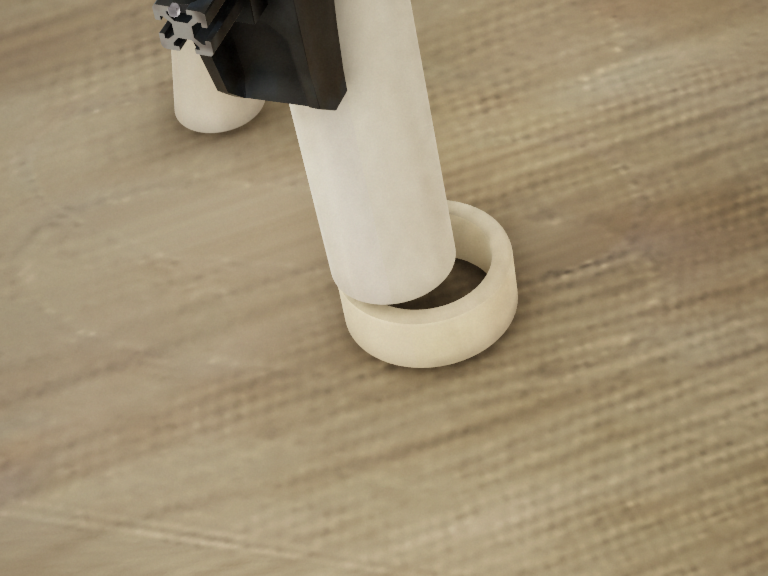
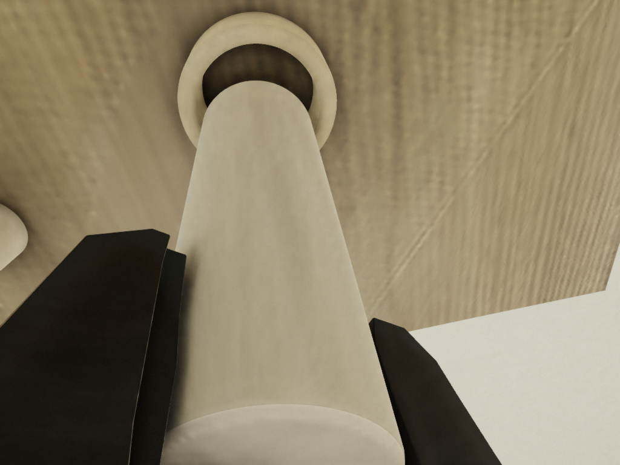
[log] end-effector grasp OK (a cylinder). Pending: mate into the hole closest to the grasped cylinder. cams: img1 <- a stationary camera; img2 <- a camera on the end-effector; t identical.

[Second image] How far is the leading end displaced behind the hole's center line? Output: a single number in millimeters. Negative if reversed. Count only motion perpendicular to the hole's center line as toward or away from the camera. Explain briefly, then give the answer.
The second image: leading end at (258, 135), hole at (258, 109)
The first image: leading end at (393, 259), hole at (423, 257)
Let g be the gap along the axis, d the offset away from the second image's camera, and s the offset to the right in the second image
s ≈ -0.3 mm
In the second image it looks 6.8 mm out along the axis: 0.34 g + 0.94 d = 6.8
In the first image it looks 0.7 mm out along the axis: 0.72 g - 0.69 s = 0.7
Solving: g = 0.7 mm, d = 7.0 mm
Answer: 7.0

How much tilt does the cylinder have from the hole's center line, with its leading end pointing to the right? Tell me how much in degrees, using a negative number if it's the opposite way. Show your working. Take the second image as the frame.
Leading end at (258, 135)
50 mm back along its center line: (257, 250)
If it were straight, that would be at (259, 246)
The difference has a component of 2.5 px to the left
At about 5.64 px/mm, that's 2.5 / 5.64 = 0.4 mm
Its rear end leans asin(0.4 / 50) = 0° that way
Answer: 0

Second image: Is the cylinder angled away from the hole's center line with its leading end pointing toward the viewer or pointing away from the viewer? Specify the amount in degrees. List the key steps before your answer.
Leading end at (258, 135)
50 mm back along its center line: (257, 250)
If it were straight, that would be at (259, 246)
The difference has a component of 3.6 px away from the viewer
At about 4.48 px/mm, that's 3.6 / 4.48 = 0.8 mm
Its rear end leans asin(0.8 / 50) = 1° that way, so its leading end points toward the viewer
Answer: 1° toward
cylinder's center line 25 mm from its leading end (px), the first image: (376, 180)
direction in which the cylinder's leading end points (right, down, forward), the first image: [0.15, 0.70, 0.69]
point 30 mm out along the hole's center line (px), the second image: (259, 160)
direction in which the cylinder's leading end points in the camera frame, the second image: [-0.09, -0.59, 0.81]
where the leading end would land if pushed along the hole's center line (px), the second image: (258, 134)
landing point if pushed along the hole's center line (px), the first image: (393, 261)
